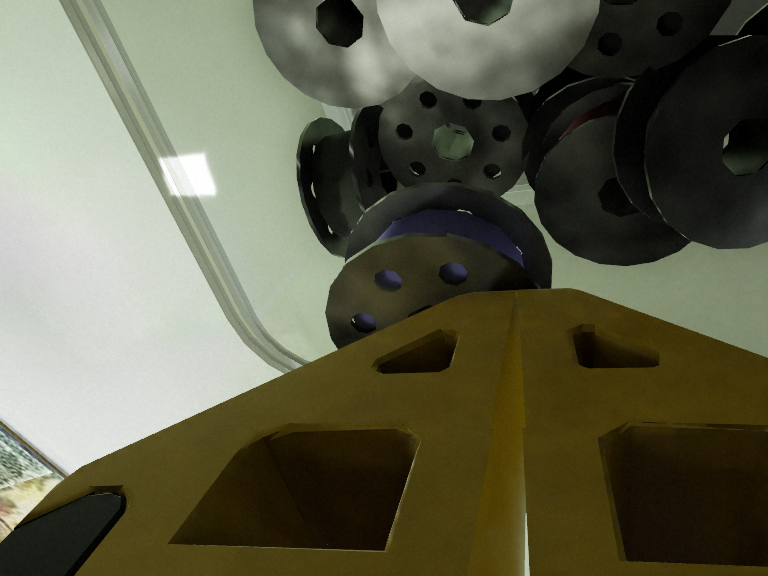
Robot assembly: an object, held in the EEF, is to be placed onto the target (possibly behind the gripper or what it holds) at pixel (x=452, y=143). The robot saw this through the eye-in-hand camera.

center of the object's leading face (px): (446, 271)
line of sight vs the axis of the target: 29.9°
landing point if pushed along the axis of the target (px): (489, 134)

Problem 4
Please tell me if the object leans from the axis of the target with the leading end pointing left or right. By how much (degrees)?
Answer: 4.1° left

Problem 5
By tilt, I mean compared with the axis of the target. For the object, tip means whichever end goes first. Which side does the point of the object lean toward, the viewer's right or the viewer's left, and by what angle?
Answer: The viewer's left, 4.1°

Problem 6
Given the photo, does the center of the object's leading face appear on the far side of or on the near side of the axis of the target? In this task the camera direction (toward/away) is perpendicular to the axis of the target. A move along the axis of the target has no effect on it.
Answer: near side

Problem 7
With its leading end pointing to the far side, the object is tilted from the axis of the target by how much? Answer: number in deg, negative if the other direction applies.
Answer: 1.9

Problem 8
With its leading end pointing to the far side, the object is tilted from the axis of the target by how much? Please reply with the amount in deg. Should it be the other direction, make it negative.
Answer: 1.9
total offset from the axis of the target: 5 mm
